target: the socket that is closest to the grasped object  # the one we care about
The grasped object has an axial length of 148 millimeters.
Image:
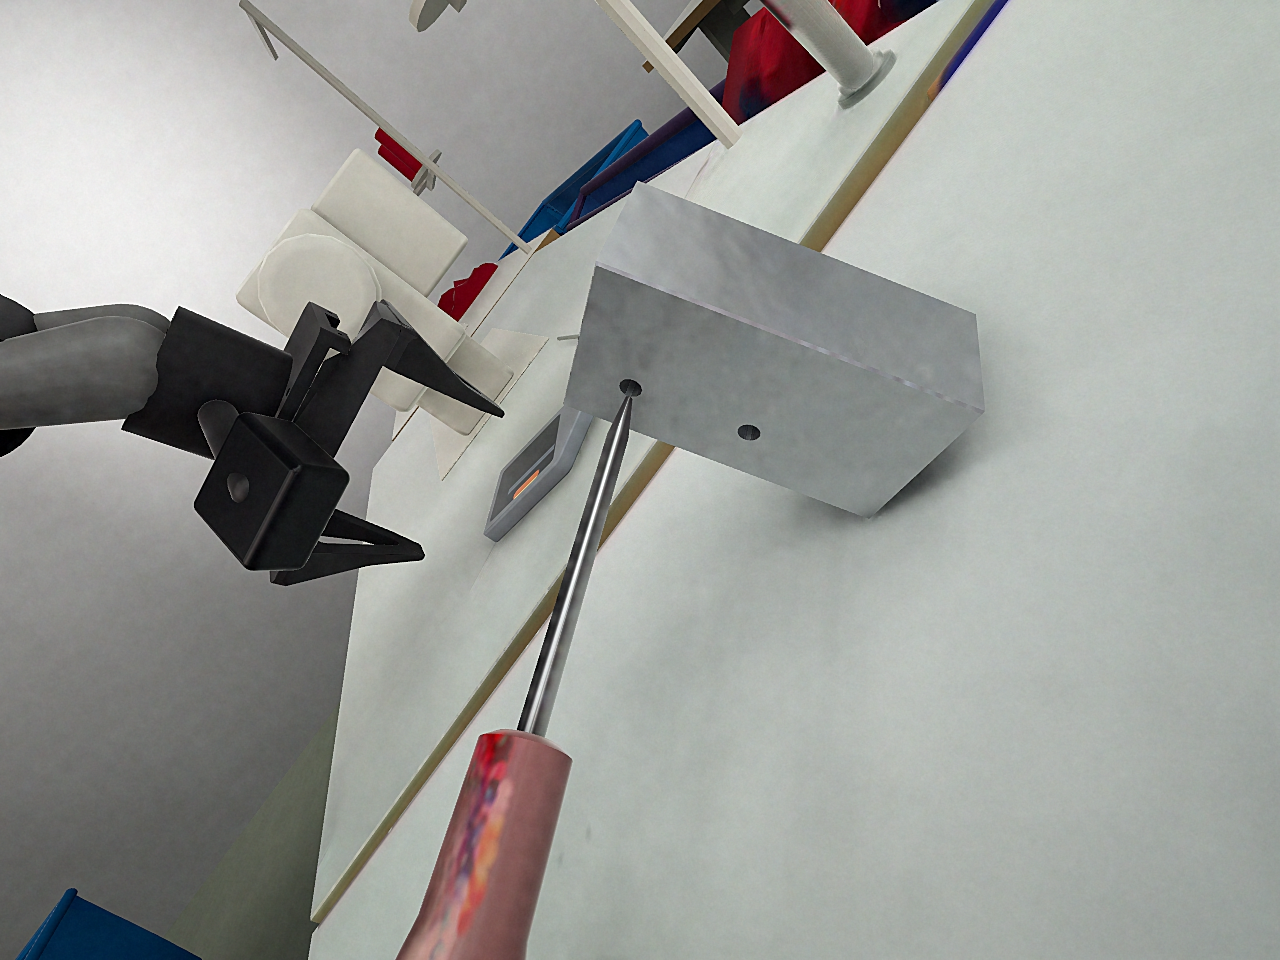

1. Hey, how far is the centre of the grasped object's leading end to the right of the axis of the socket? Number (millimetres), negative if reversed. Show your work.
Leading end at (628, 399), socket at (630, 388)
Gap along the axis ≈ 3.1 mm
Pushed straight in, it lands at (632, 389)
Its miss has a component of 2.1 px to the right
Scale that way ≈ 4.39 px/mm
Offset = 2.1 / 4.39 = 0.5 mm
Answer: +0.5
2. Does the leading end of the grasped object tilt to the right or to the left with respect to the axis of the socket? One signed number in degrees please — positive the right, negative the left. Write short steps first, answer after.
Leading end at (628, 399)
50 mm back along its center line: (570, 598)
If it were straight, that would be at (555, 591)
The difference has a component of 15.9 px to the right
At about 5.55 px/mm, that's 15.9 / 5.55 = 2.9 mm
Its tail end leans asin(2.9 / 50) = 3° that way, so its leading end points to the left
Answer: -3
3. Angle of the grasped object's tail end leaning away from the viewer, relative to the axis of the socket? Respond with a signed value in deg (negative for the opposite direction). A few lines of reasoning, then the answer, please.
Leading end at (628, 399)
50 mm back along its center line: (570, 598)
If it were straight, that would be at (555, 591)
The difference has a component of 1.9 px away from the viewer
At about 2.34 px/mm, that's 1.9 / 2.34 = 0.8 mm
Its tail end leans asin(0.8 / 50) = 1° that way, so its leading end points toward the viewer
Answer: +1
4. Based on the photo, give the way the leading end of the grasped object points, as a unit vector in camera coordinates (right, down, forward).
[0.20, -0.79, 0.57]
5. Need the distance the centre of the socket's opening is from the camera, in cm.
14.7 cm
